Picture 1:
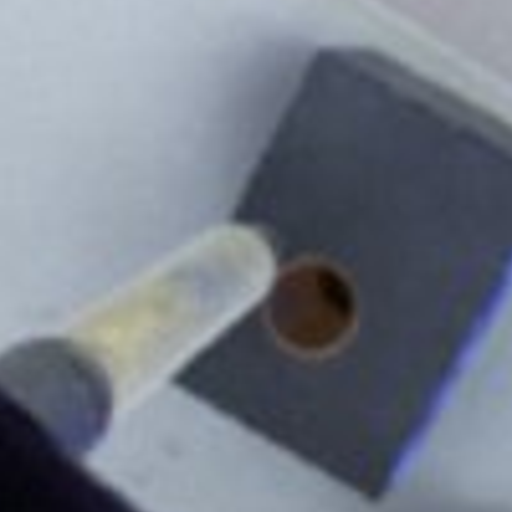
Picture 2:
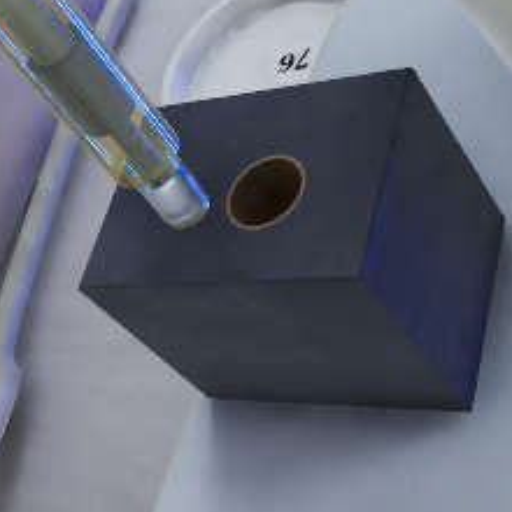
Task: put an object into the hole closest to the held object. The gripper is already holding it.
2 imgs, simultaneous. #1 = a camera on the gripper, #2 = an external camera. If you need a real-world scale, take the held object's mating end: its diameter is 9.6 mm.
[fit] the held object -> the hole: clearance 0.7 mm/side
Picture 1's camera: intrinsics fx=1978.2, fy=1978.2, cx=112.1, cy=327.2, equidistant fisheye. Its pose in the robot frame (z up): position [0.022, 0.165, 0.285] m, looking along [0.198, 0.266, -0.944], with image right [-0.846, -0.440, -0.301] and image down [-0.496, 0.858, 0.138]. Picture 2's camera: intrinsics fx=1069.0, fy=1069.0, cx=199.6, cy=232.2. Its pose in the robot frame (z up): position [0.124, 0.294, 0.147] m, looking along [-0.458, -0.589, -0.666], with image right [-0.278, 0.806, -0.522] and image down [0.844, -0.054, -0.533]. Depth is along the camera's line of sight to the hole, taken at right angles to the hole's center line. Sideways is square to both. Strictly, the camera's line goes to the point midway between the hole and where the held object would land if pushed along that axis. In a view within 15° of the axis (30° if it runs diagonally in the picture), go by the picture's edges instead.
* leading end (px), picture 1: x=254, y=250
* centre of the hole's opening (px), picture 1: x=310, y=307
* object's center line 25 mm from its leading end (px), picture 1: x=205, y=286
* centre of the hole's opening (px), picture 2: x=265, y=191
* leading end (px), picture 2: x=188, y=209
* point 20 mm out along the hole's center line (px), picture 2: x=186, y=100
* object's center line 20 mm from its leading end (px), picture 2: x=105, y=109
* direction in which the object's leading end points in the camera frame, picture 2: [0.48, 0.57, 0.67]
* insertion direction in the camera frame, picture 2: [0.52, 0.53, 0.67]
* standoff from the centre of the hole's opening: 8.5 mm
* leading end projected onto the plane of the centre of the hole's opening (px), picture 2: x=221, y=244
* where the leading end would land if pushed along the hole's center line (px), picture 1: x=270, y=243
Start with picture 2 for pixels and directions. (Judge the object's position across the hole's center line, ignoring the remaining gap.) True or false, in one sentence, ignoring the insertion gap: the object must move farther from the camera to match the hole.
True, it must move farther from the camera.
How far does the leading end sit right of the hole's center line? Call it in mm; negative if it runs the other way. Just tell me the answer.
-9.1
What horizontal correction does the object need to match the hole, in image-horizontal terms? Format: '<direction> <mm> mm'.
right 9.1 mm
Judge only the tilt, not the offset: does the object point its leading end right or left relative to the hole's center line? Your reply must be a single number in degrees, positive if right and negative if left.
-3
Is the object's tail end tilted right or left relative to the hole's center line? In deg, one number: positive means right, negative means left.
3
